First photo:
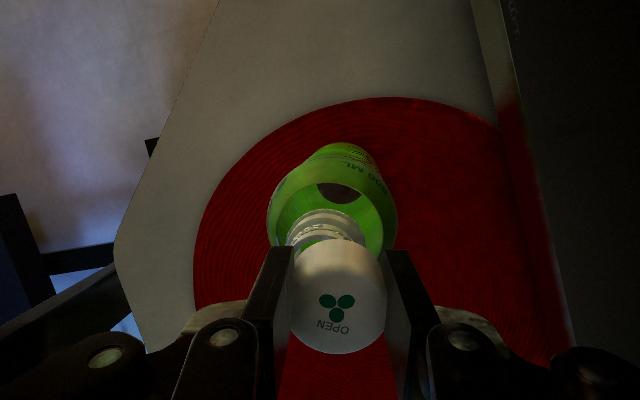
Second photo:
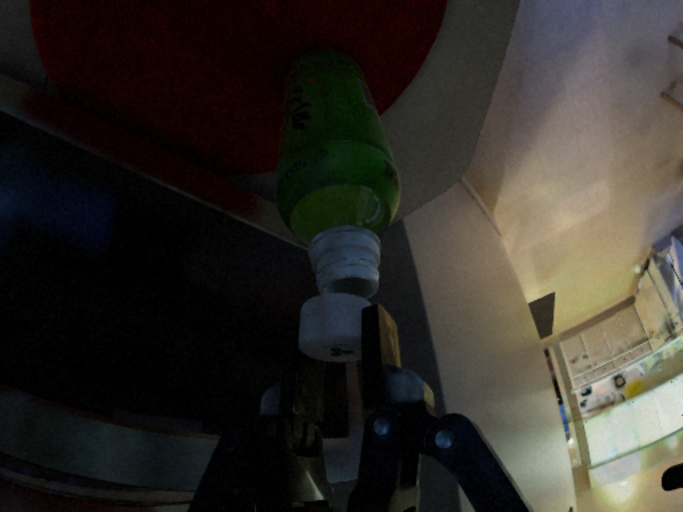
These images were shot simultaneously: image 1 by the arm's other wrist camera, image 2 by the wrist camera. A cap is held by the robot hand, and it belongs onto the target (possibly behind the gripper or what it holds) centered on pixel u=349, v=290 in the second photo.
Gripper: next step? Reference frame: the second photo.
Tilt the cap's back end 5.3° right and 3.6° to the far side, pivoting on its leading end. Shift the cap 5.4 mm right and 2.1 mm to the near side. Then slide it straight on.
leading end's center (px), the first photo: (336, 280)
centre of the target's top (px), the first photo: (320, 268)
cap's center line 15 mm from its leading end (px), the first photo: (336, 307)
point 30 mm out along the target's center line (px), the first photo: (310, 314)
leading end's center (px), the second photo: (337, 310)
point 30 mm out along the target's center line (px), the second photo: (357, 360)
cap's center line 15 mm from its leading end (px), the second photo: (337, 344)
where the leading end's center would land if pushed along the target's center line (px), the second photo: (336, 294)
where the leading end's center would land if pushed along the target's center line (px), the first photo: (337, 270)
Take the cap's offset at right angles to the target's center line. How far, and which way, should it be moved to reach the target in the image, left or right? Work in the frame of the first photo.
5.8 mm left
